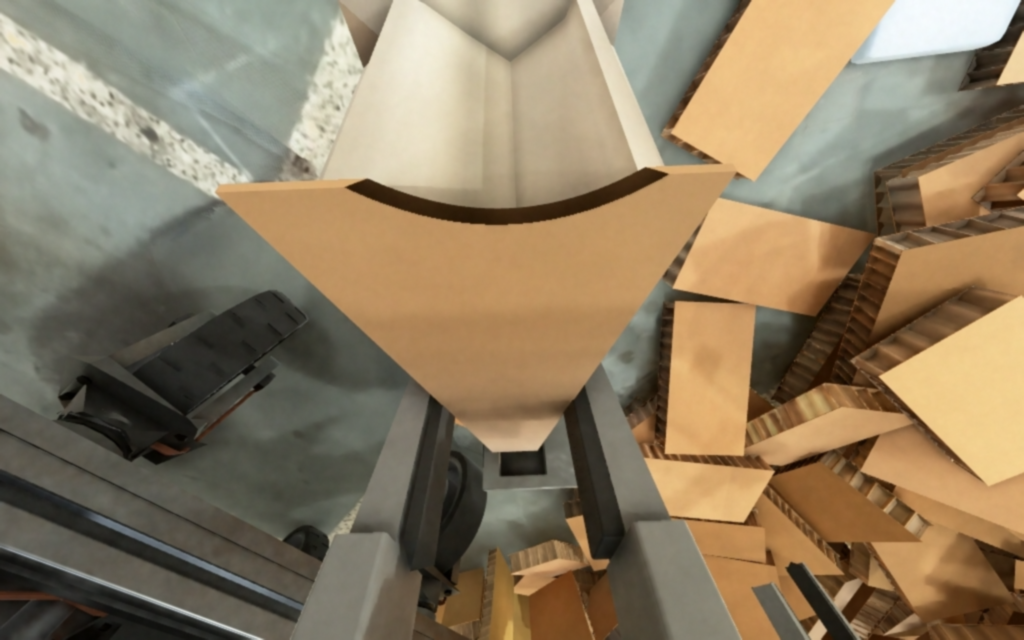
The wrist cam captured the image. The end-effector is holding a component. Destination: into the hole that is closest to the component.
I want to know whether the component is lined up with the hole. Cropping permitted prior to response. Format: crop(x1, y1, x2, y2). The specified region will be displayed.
crop(430, 340, 630, 540)
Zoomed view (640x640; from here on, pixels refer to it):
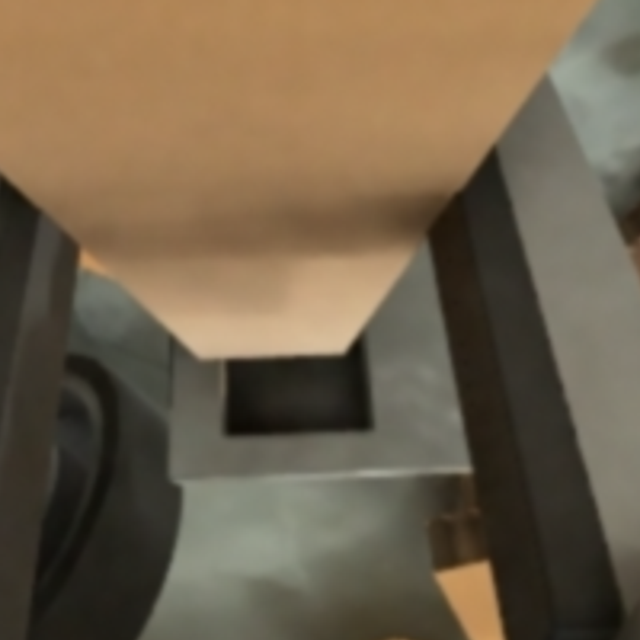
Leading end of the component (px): (269, 280)
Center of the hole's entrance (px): (294, 350)
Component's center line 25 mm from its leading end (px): (267, 258)
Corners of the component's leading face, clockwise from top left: (199, 212), (333, 207), (343, 353), (200, 359)
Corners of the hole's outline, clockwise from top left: (219, 277), (360, 271), (374, 430), (221, 437)
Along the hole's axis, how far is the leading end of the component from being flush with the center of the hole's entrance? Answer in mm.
Unclear from nearly end-on: roughly 0 to 11 mm. A side view would help.
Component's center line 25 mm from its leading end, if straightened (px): (266, 246)
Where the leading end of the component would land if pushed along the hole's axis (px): (269, 282)
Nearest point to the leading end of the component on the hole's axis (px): (294, 349)
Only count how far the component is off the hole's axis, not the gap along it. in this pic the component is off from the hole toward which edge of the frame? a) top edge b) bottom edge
a
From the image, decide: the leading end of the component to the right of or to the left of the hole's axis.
Left
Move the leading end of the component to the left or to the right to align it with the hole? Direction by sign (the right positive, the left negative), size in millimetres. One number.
4.4
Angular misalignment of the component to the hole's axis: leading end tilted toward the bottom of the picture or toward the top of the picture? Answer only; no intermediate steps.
Up
